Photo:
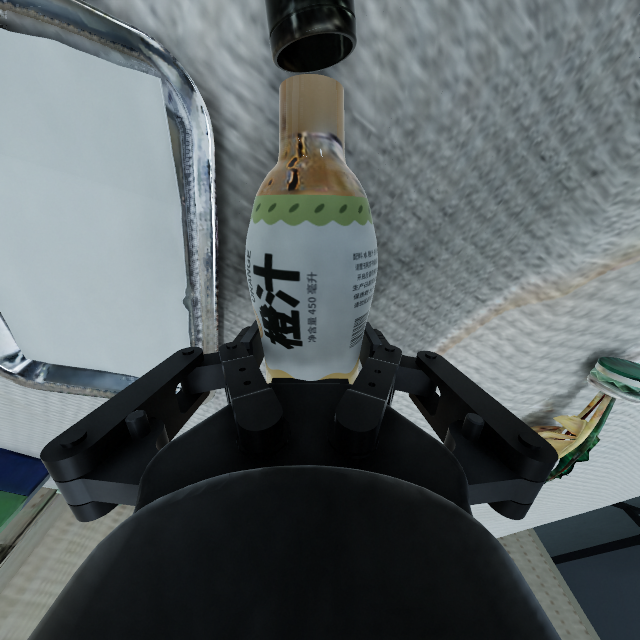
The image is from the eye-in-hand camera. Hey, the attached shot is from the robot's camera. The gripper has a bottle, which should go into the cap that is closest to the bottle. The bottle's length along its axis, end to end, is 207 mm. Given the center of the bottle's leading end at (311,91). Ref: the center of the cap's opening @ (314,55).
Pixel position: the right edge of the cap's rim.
(352,46)
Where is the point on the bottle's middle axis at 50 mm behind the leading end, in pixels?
(312,224)
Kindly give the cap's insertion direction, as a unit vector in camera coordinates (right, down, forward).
[-0.14, -0.83, -0.54]
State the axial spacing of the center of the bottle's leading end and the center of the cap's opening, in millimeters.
8.9 mm
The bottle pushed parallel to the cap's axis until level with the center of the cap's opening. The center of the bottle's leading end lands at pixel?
(308,59)
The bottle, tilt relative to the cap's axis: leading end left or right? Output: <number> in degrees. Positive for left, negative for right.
-9
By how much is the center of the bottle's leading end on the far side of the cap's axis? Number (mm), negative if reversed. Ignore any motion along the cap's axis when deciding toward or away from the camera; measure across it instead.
2.4
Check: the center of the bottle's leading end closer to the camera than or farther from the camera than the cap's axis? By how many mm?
Farther, 2.4 mm
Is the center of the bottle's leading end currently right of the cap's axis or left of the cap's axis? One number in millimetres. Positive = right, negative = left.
-2.6
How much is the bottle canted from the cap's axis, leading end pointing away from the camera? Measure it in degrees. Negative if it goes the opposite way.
7
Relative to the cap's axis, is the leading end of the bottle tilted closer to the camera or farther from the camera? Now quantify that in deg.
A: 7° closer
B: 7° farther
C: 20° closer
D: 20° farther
B
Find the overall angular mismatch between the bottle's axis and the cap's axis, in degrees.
11°
